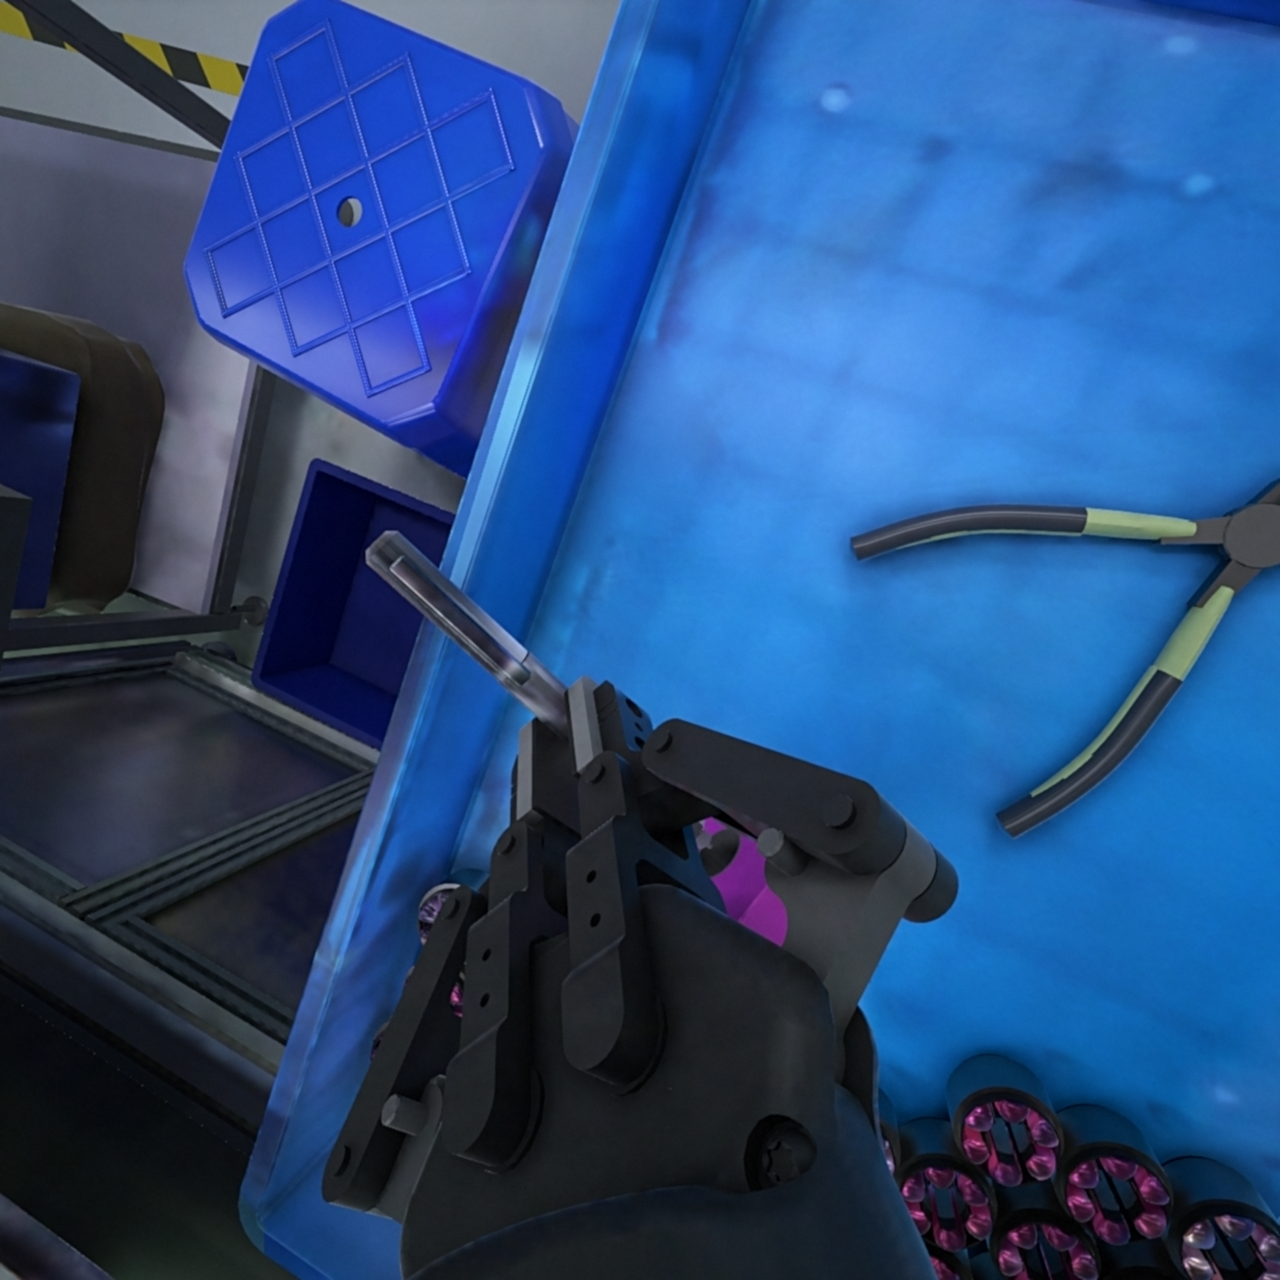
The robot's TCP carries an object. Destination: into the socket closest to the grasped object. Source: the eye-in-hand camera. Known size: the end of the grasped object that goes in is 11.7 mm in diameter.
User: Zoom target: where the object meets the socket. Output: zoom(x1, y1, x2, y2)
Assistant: zoom(670, 790, 770, 890)
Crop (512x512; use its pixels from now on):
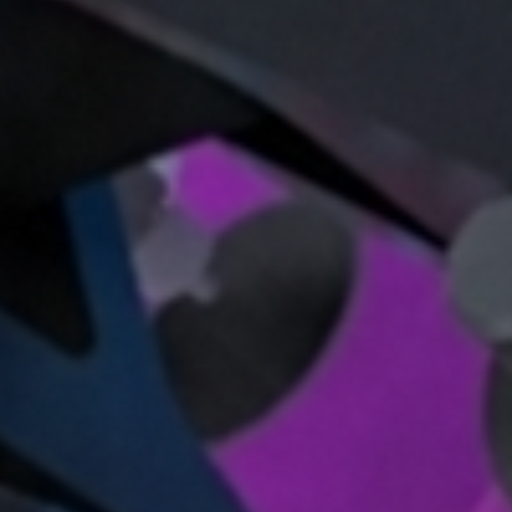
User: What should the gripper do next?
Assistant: Move the object 2.0 mm away from the viewer. Then slide it straight in.
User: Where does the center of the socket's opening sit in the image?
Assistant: x=243, y=321
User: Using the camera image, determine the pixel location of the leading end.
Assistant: x=215, y=295
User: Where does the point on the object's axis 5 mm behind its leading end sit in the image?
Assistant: x=160, y=245
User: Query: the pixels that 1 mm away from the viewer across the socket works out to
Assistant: 9.4
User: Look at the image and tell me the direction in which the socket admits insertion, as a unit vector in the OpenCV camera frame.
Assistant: [0.67, 0.68, 0.29]
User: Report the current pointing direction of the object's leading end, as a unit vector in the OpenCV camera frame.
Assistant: [0.68, 0.67, 0.30]
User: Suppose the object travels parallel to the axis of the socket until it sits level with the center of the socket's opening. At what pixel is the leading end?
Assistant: x=256, y=334
